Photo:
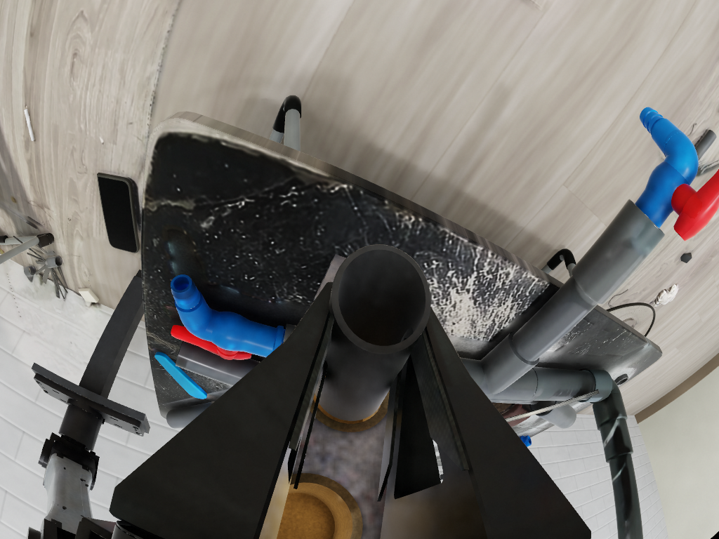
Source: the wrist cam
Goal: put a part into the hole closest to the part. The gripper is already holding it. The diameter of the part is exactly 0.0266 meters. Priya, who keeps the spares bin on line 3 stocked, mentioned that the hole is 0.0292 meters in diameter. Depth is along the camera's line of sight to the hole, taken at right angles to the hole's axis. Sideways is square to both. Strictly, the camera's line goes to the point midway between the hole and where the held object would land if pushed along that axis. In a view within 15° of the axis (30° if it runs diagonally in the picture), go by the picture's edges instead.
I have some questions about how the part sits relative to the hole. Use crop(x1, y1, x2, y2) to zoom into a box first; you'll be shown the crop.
crop(220, 240, 440, 460)
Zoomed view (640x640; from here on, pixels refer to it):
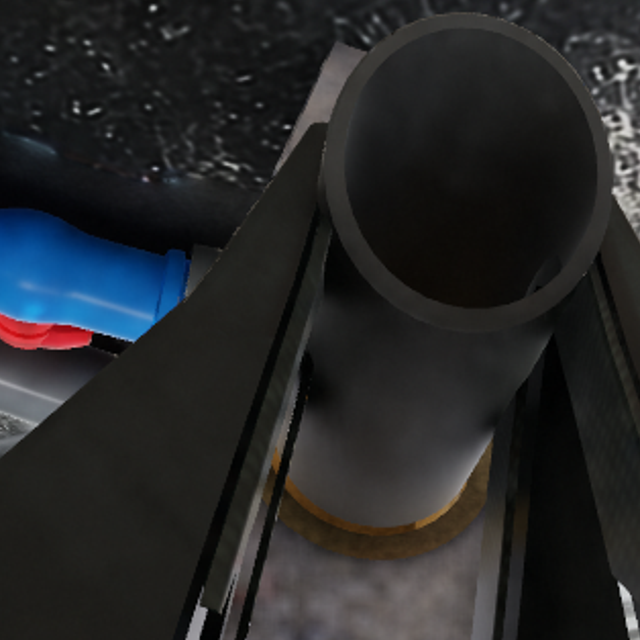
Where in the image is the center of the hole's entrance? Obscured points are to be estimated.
(371, 435)
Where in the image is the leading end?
(375, 434)
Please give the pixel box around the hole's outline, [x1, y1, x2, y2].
[264, 343, 473, 535]
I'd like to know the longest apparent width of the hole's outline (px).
214 px
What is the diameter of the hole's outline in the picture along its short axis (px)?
185 px
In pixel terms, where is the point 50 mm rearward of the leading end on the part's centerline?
(466, 187)
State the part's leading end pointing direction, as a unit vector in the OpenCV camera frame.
[-0.19, 0.73, 0.66]
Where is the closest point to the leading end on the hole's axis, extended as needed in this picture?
(377, 423)
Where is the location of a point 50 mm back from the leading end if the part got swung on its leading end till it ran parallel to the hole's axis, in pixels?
(500, 198)
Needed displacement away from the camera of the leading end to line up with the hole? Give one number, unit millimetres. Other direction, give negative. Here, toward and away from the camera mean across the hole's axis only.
1.7
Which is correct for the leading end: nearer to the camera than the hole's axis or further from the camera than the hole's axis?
Nearer
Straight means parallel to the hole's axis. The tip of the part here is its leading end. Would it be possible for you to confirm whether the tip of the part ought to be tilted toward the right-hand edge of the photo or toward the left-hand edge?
It ought to be tilted toward the left-hand edge.
